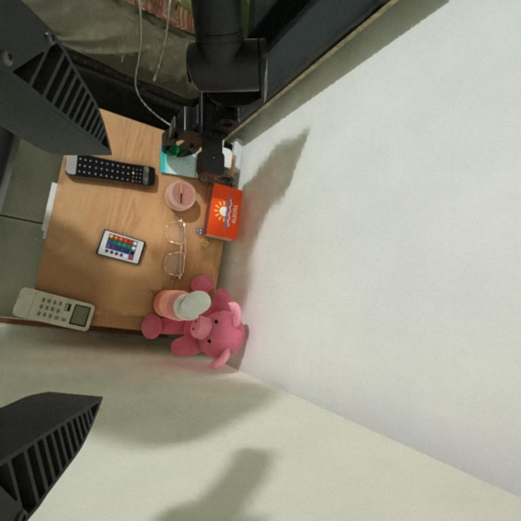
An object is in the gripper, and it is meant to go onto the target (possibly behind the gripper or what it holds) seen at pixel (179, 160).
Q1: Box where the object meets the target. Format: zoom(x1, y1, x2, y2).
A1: zoom(100, 100, 210, 210)
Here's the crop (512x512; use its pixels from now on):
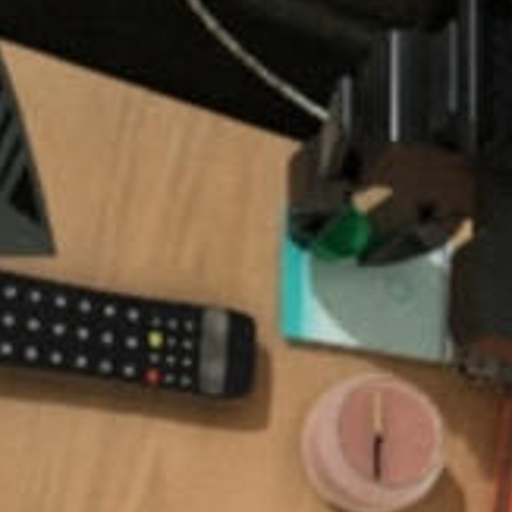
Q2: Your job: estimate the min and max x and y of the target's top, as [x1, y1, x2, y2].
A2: [280, 203, 454, 360]
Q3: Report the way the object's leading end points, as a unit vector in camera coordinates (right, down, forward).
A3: [-0.61, 0.05, 0.79]
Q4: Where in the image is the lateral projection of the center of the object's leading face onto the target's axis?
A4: (373, 280)
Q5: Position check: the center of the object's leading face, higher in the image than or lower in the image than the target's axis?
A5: higher
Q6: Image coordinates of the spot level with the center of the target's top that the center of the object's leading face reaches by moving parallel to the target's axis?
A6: (326, 240)
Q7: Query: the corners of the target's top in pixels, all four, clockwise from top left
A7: (284, 203), (454, 235), (451, 360), (280, 334)
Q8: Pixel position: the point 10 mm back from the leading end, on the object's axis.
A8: (337, 231)
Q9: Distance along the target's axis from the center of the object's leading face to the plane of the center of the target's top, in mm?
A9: Unclear from this far: about 0 to 44 mm. A closer look would help.
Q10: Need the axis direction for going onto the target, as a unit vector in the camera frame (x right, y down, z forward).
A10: [-0.48, 0.05, 0.88]
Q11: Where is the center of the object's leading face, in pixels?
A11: (329, 236)
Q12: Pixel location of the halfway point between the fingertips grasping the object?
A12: (330, 235)
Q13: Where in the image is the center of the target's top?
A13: (369, 283)
